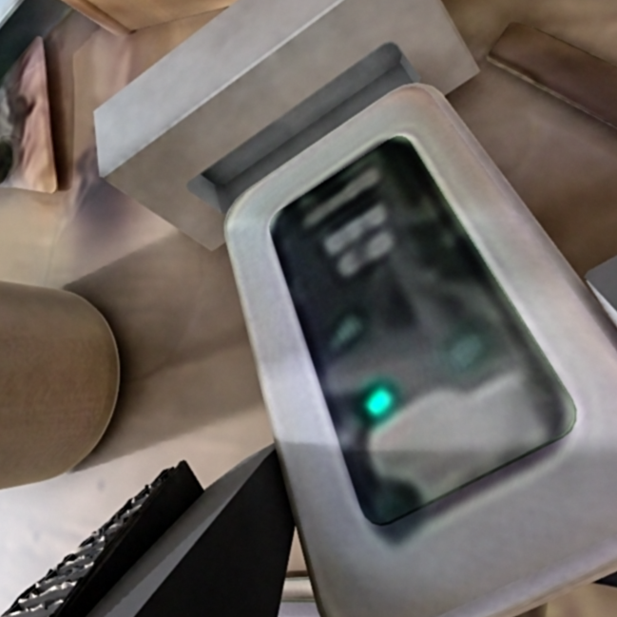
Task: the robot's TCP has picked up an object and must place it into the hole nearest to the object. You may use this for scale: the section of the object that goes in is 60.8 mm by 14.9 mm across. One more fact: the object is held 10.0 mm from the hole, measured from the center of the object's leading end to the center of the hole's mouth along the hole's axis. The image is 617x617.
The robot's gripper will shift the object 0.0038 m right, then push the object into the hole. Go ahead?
Not yet. That move goes the wrong way. Move the object 0.0038 m left. Then guide it straight in.
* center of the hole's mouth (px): (302, 134)
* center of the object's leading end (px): (327, 154)
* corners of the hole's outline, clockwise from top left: (182, 185), (393, 36), (424, 82), (226, 217)
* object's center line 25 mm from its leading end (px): (362, 229)
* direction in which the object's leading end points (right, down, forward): [-0.26, -0.67, 0.69]
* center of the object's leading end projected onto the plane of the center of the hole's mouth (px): (316, 128)
